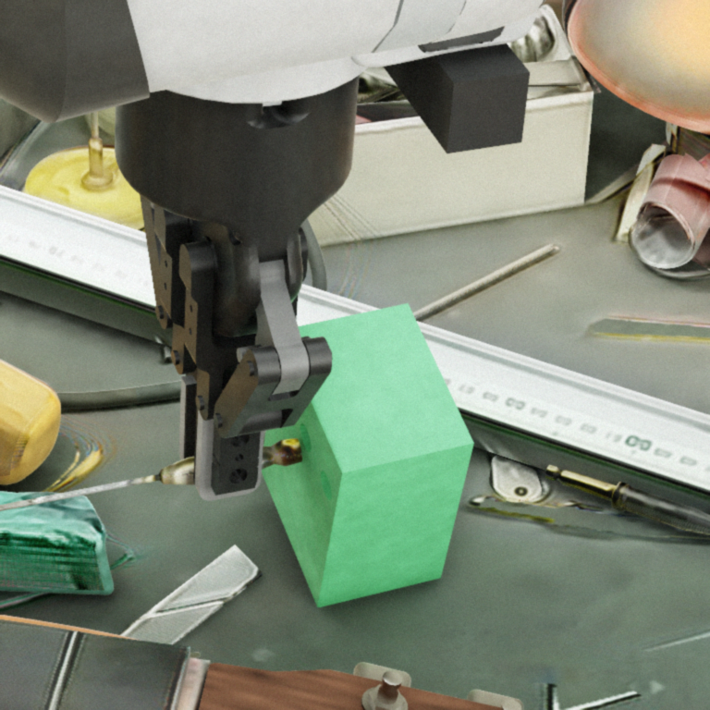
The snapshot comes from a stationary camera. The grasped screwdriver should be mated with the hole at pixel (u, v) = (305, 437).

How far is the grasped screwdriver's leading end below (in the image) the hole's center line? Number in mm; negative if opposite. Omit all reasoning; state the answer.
3.6

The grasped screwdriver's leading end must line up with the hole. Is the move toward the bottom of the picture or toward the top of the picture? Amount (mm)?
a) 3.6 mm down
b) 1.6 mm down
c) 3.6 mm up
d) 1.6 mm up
c

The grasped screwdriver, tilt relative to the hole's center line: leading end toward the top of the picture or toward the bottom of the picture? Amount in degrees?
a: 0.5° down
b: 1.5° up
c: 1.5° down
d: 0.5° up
c

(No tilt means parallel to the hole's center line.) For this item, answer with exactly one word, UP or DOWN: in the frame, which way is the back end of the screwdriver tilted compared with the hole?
UP

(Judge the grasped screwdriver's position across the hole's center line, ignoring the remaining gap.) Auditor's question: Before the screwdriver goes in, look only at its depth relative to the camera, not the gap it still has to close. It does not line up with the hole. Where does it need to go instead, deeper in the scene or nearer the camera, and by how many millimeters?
Nearer the camera, 7.2 mm

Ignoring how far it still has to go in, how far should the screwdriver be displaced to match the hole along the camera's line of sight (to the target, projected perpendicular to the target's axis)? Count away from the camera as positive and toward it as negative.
-7.2 mm

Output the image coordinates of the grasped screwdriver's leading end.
[301, 449]

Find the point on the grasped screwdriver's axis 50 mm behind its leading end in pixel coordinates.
[163, 476]

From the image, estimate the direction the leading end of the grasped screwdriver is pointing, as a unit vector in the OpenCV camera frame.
[0.93, -0.17, 0.32]

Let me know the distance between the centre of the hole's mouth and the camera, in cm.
94.6 cm

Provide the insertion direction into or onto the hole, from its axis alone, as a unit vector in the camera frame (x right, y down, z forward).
[0.93, -0.20, 0.30]

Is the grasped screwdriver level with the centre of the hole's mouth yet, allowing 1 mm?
yes

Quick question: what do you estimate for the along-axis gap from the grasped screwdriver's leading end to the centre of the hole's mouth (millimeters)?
0.5 mm

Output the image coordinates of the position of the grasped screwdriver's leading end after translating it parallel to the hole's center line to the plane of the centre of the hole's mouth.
[302, 449]
